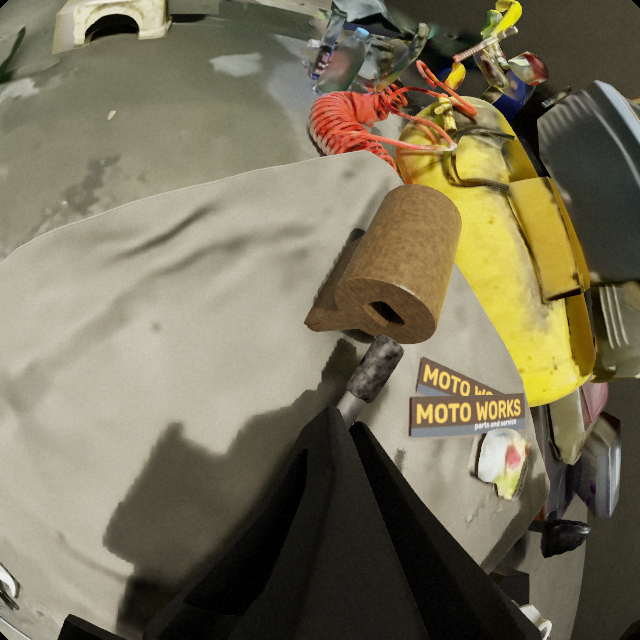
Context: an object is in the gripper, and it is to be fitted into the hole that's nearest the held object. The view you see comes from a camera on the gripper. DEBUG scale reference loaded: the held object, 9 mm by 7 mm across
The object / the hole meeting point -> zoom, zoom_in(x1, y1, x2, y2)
zoom_in(310, 260, 470, 420)
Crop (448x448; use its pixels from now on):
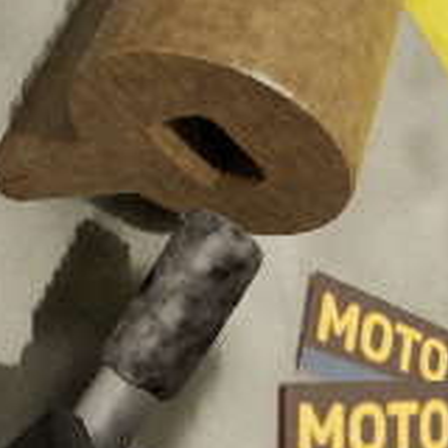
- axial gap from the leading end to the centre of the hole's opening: 5.7 mm
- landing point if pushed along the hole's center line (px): (249, 182)
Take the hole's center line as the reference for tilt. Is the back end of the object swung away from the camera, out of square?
Yes
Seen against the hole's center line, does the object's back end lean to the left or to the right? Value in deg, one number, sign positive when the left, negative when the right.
10
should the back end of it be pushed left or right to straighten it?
right
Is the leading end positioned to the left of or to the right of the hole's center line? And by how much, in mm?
right, 5.6 mm
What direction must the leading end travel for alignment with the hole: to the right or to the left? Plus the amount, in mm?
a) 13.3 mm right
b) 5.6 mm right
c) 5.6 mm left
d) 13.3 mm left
c
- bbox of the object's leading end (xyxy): [190, 199, 275, 253]
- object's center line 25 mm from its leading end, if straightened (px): (144, 441)
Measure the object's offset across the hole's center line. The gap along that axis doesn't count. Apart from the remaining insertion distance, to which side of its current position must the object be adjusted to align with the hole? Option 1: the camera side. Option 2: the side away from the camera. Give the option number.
1
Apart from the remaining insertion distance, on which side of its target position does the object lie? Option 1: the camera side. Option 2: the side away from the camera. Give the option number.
2
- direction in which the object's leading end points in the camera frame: [0.55, -0.84, 0.05]
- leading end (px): (232, 226)
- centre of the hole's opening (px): (206, 154)
